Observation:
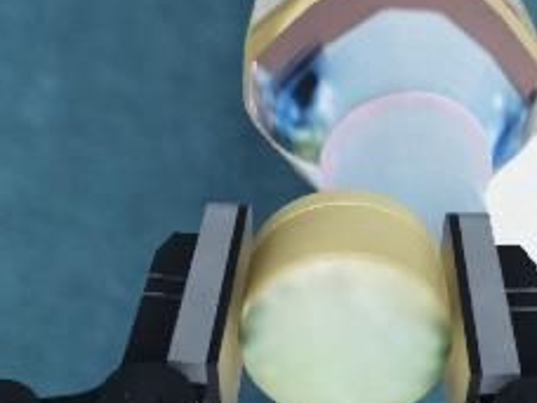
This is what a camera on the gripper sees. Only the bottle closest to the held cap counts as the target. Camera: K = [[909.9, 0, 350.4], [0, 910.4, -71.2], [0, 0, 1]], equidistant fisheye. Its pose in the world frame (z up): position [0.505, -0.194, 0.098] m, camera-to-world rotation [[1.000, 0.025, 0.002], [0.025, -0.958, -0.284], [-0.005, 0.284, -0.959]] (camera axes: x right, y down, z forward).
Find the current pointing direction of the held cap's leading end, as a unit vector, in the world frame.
[0.00, -0.11, -0.99]
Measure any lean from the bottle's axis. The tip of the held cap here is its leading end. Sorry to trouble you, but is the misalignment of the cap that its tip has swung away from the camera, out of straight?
Yes
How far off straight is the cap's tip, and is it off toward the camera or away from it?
7°, away from the camera
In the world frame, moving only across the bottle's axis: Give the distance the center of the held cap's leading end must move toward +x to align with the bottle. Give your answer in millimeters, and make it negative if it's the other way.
11.9
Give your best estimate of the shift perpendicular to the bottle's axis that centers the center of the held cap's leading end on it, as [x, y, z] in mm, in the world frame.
[11.9, 0.4, 0.0]
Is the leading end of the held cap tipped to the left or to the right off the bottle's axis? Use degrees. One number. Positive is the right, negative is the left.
-1
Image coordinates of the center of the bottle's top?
x=412, y=227
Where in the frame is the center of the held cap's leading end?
x=344, y=273
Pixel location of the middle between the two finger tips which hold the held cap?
x=346, y=276
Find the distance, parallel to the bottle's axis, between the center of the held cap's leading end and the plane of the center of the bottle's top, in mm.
13.2 mm
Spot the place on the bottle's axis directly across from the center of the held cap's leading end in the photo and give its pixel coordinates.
x=417, y=272
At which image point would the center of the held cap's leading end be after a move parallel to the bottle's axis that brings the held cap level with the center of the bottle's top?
x=345, y=228
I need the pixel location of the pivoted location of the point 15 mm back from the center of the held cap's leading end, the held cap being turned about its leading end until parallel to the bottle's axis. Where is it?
x=343, y=333
